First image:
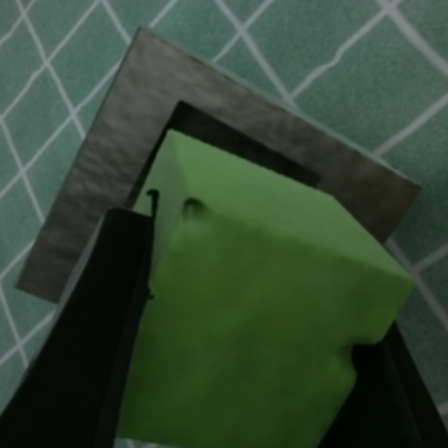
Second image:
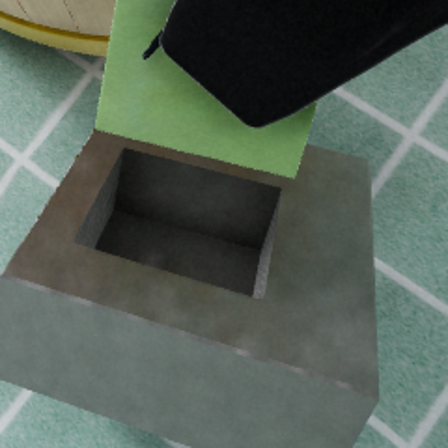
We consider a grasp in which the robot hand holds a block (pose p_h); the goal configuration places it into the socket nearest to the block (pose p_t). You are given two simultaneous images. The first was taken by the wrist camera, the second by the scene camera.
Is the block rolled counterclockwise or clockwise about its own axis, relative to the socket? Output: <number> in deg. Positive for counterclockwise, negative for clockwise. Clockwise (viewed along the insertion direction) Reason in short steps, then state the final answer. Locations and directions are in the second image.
Across its leading end, its midline runs from (113, 100) to (293, 140)
Matched to the socket, that would run from (114, 98) to (293, 142)
So it's rolled about 4° counterclockwise
Final answer: 4

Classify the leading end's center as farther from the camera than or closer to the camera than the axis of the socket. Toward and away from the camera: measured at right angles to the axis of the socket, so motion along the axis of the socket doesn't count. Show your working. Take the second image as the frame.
The second image: leading end at (201, 119), socket at (185, 213)
The first image: leading end at (217, 245), socket at (215, 209)
Let g be the gap along the axis, d the offset away from the second image's camera, and s the offset to the right in the second image
s ≈ -1.1 mm
In the second image it looks 17.9 mm out along the axis: 0.8 g + 0.61 d = 17.9
In the first image it looks -0.6 mm across the axis (right is positive): 0.84 d - 0.54 s = -0.6
Solving: g = 23.5 mm, d = -1.4 mm
Final answer: Closer

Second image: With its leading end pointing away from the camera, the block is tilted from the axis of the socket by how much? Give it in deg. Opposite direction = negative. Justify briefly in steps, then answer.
Leading end at (201, 119)
10 mm back along its center line: (213, 69)
If it were straight, that would be at (212, 72)
The difference has a component of 3.3 px farther from the camera
At about 2.38 px/mm, that's 3.3 / 2.38 = 1.4 mm
Its back end leans asin(1.4 / 10) = 8° that way, so its leading end points closer to the camera
Final answer: -8

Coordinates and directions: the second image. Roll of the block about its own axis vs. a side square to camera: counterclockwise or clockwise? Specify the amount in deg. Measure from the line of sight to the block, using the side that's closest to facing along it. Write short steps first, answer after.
Across its leading end, its midline runs from (113, 100) to (293, 140)
Square to the camera, that would run from (113, 100) to (293, 140)
So it's rolled about 0°
Final answer: 0°

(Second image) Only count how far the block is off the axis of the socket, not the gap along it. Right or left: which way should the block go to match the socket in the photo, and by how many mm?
Right, 1.1 mm

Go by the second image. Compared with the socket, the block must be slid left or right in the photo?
Right

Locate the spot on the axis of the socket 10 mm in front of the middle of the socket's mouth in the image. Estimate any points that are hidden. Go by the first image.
(217, 225)

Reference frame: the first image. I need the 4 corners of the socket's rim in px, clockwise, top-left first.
(179, 98), (324, 177), (245, 303), (104, 242)

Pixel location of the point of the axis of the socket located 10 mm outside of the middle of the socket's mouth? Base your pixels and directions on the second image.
(194, 174)

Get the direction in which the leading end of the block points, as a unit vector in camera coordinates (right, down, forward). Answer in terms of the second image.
[-0.14, 0.88, 0.45]

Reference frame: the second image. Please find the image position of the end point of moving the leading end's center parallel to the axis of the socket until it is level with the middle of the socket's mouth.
(179, 215)

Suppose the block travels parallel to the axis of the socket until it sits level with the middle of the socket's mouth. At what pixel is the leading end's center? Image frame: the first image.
(211, 203)
